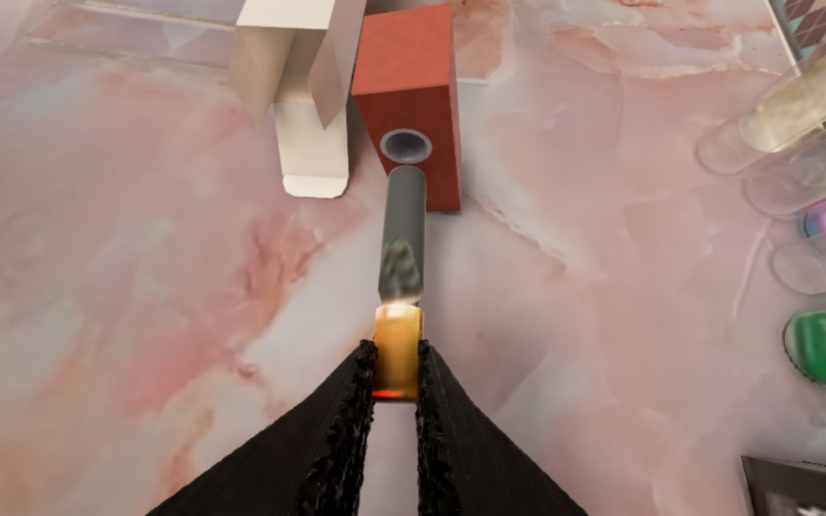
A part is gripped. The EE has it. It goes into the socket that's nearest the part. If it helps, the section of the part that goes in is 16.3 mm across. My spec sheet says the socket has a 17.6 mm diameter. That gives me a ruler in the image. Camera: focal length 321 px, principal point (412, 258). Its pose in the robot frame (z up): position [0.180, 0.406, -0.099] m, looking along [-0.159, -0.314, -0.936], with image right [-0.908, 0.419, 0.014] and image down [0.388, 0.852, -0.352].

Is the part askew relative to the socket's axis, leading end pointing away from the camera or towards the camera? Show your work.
Leading end at (407, 178)
50 mm back along its center line: (400, 287)
If it were straight, that would be at (397, 292)
The difference has a component of 4.3 px towards the camera
At about 0.71 px/mm, that's 4.3 / 0.71 = 6.1 mm
Its tail end leans asin(6.1 / 50) = 7° that way, so its leading end points away from the camera
Final answer: away

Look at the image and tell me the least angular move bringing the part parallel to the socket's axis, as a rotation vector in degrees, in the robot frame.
[-6, 3, -1]

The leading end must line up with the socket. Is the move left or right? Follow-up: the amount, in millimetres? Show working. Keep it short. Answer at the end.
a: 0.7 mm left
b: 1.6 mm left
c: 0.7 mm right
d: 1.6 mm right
Leading end at (407, 178), socket at (405, 147)
Gap along the axis ≈ 11.1 mm
Pushed straight in, it lands at (408, 156)
Its miss has a component of 3.7 px right
Scale that way ≈ 2.33 px/mm
Offset = 3.7 / 2.33 = 1.6 mm
Final answer: b

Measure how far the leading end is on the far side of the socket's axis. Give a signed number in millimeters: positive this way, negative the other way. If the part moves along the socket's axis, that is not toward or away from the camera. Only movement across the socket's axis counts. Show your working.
Leading end at (407, 178), socket at (405, 147)
Gap along the axis ≈ 11.1 mm
Pushed straight in, it lands at (408, 156)
Its miss has a component of 9.0 px away from the camera
Scale that way ≈ 1.53 px/mm
Offset = 9.0 / 1.53 = 5.9 mm
Final answer: 5.9

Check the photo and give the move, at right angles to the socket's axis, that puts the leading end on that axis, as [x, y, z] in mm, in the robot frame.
[1.1, -0.6, 5.9]

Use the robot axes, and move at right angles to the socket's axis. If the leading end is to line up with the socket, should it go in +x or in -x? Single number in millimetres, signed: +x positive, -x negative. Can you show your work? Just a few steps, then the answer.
Move right ≈ -1.6 mm, along [-0.88, 0.48, -0.06]
Move away from the camera ≈ -5.8 mm, along [0.05, -0.03, -1.00]
x: -1.6 × -0.88 + -5.8 × 0.05 = 1.1 mm
Final answer: 1.1

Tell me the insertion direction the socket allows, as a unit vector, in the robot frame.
[-0.48, -0.88, 0.00]

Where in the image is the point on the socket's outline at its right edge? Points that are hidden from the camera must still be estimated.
(426, 149)

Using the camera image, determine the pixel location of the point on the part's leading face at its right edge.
(426, 179)

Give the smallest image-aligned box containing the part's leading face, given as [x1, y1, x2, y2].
[388, 164, 426, 190]

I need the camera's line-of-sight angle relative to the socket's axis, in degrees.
51

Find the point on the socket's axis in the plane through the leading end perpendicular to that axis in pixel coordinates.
(404, 169)
